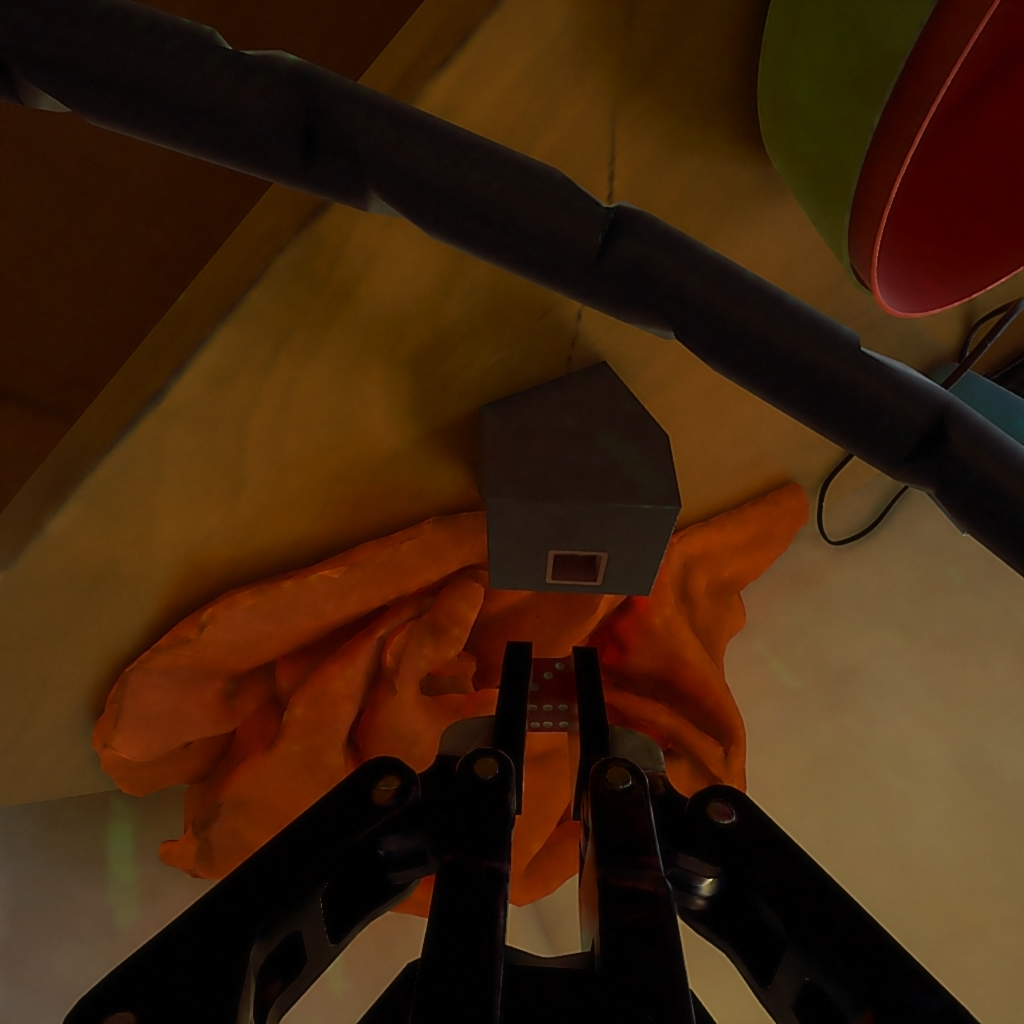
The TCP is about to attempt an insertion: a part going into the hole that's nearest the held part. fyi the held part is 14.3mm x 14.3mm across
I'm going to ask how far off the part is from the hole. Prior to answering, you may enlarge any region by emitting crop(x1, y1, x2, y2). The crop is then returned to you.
crop(350, 470, 640, 760)
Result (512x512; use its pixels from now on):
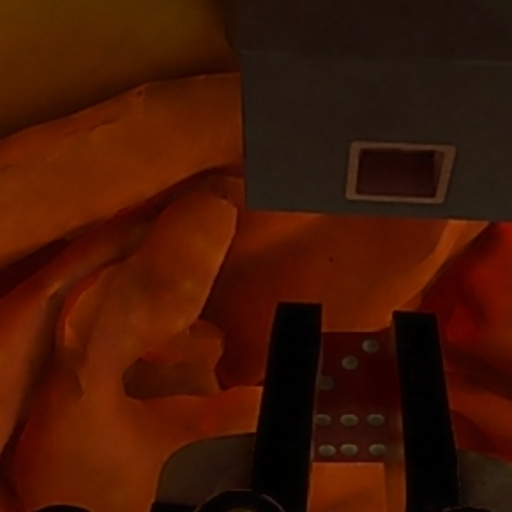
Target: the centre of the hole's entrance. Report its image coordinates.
[398, 173]
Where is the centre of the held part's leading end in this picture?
[350, 360]
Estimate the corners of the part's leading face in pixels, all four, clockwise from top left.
[303, 329], [394, 329], [396, 388], [309, 388]
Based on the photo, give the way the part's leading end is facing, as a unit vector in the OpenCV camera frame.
[0.06, -0.57, 0.82]
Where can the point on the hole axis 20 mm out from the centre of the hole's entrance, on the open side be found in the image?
[401, 272]
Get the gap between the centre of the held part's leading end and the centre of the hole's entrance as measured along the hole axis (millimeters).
34 mm
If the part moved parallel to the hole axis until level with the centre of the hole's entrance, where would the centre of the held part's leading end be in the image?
[352, 181]
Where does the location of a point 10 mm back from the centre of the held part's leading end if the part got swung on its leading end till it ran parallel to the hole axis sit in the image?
[350, 421]
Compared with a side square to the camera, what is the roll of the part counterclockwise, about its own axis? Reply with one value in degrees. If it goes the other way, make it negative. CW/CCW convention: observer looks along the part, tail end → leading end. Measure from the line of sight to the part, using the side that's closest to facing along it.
+3
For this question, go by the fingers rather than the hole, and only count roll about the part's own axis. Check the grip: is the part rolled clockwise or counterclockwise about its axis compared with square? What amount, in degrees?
counterclockwise, 6 degrees
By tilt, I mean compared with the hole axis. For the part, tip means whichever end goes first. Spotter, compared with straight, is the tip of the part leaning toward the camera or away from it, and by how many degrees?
Away from the camera, 15°
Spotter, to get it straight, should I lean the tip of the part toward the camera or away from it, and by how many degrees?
Toward the camera, 15°
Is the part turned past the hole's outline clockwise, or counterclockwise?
counterclockwise
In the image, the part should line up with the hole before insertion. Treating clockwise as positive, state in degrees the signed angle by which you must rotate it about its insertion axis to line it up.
+6°
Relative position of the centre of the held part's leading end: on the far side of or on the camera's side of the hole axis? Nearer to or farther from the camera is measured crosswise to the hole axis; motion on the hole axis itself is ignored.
far side
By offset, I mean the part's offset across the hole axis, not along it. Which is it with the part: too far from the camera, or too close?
Too far from the camera, 3 mm.
